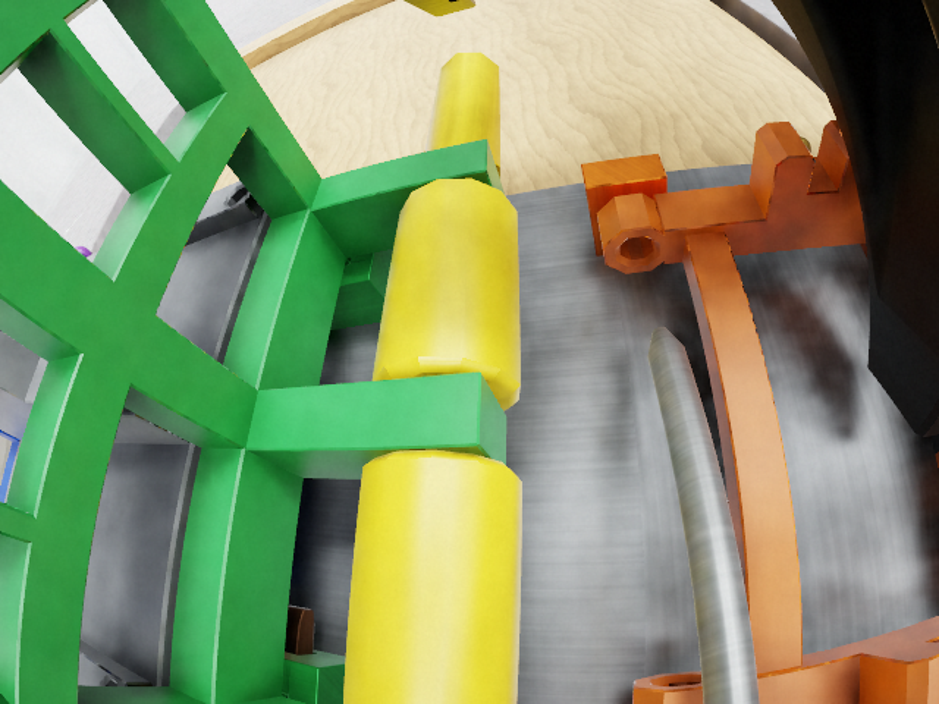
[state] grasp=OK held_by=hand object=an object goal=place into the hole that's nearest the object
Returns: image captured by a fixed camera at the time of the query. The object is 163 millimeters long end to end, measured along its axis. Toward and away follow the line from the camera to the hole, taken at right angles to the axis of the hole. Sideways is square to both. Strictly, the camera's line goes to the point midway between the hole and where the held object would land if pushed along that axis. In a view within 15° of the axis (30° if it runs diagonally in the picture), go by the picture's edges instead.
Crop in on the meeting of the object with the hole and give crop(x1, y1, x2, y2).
crop(460, 170, 830, 540)
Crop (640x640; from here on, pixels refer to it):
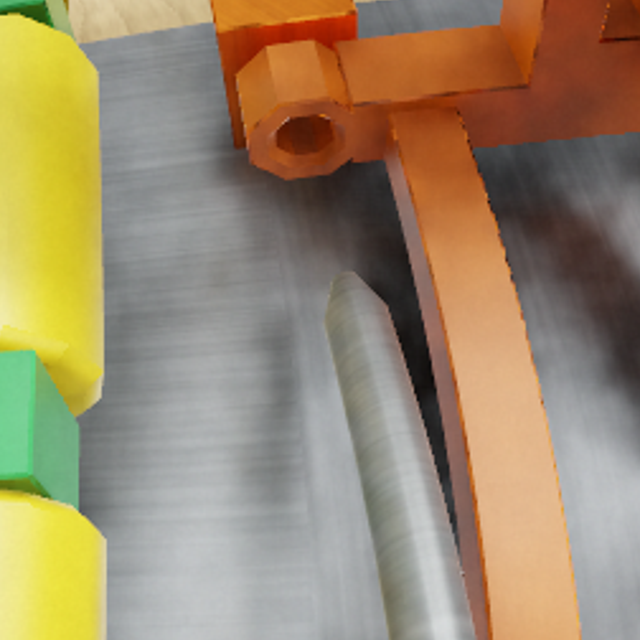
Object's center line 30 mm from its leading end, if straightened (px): [387, 609]
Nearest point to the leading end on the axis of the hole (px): [336, 298]
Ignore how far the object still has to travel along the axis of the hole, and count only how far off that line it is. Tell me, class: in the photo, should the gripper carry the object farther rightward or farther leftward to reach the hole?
It should carry it farther leftward.
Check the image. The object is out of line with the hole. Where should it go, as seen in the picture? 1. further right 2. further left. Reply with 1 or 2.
2
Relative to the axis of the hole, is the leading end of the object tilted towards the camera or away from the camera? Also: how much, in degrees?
Away, 14 degrees
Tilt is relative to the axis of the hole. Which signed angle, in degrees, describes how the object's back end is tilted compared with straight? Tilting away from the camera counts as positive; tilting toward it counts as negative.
-14°
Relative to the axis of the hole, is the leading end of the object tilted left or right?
Left
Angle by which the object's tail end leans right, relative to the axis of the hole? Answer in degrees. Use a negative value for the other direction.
5
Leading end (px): [344, 279]
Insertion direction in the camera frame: [0.04, -0.88, 0.48]
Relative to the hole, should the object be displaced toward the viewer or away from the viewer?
Away from the viewer
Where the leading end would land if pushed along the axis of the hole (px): [310, 119]
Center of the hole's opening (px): [306, 141]
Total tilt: 15 degrees
